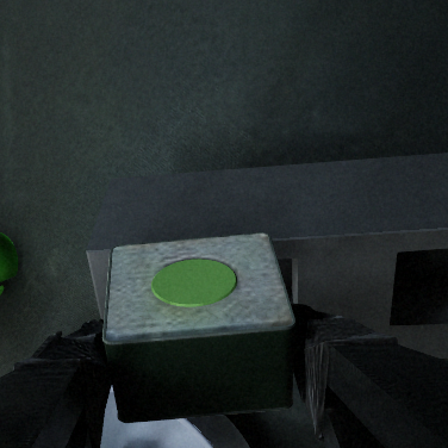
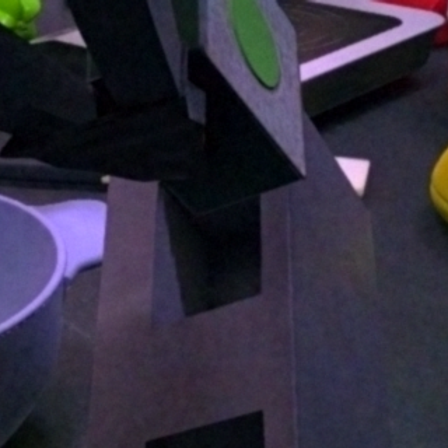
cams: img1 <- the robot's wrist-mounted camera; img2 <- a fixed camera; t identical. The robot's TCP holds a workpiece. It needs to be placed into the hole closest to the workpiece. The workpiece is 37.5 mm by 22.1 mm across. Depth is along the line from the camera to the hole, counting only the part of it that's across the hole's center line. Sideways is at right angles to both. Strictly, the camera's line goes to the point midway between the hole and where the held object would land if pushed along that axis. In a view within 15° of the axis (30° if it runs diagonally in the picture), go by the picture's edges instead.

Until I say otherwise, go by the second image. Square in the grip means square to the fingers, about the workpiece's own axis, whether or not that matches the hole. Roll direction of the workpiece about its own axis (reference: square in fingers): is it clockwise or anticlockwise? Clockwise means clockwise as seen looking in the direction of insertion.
anticlockwise
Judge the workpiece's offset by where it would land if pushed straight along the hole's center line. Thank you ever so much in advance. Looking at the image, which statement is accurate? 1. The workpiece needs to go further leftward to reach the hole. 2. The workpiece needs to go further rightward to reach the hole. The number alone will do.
1
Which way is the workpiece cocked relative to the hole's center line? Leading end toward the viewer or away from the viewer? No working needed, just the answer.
away
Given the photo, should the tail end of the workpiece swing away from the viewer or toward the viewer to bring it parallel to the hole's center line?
away
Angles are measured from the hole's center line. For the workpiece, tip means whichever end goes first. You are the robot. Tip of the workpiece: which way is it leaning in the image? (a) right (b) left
a
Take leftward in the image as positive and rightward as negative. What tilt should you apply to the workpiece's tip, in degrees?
3°
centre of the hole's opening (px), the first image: (225, 299)
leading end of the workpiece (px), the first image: (192, 277)
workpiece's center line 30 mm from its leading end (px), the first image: (200, 353)
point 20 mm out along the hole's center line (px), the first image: (225, 342)
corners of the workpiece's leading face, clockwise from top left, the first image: (110, 245), (268, 230), (268, 306), (122, 319)
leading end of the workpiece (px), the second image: (249, 123)
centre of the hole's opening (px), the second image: (206, 233)
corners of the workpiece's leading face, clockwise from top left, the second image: (197, 70), (297, 28), (308, 183), (199, 221)
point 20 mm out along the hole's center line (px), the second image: (155, 171)
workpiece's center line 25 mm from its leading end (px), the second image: (182, 40)
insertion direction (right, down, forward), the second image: [0.53, 0.53, 0.66]
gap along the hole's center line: 16.8 mm
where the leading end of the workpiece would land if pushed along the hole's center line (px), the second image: (288, 178)
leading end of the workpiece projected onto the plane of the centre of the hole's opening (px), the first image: (195, 243)
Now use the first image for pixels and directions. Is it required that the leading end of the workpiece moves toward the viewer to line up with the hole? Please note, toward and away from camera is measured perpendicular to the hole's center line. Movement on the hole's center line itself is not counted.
no
